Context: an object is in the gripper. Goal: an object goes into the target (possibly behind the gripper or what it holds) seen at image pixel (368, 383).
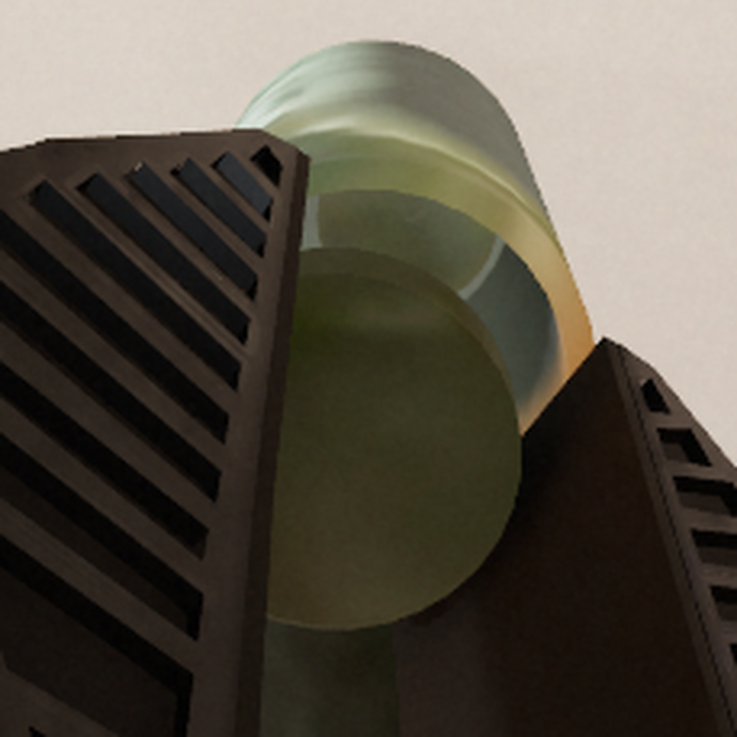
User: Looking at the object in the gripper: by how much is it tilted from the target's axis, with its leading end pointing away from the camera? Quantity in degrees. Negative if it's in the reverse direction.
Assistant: -1.6
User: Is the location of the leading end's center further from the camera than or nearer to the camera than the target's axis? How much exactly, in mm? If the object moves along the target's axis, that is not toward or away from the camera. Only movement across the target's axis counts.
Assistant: 3.3 mm nearer
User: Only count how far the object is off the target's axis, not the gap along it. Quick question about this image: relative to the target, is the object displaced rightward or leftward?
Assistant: It's displaced leftward.
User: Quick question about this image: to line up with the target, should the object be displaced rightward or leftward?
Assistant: It should be displaced rightward.
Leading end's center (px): (335, 418)
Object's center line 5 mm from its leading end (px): (332, 447)
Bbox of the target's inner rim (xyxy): [168, 189, 564, 569]
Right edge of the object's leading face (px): (515, 429)
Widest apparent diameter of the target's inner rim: 400 px
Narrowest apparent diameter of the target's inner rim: 378 px
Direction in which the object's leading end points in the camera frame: [0.03, -0.18, 0.98]
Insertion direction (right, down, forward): [0.03, -0.15, 0.99]
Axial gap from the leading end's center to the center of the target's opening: 16.0 mm
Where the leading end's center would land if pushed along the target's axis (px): (341, 343)
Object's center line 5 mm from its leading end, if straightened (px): (332, 445)
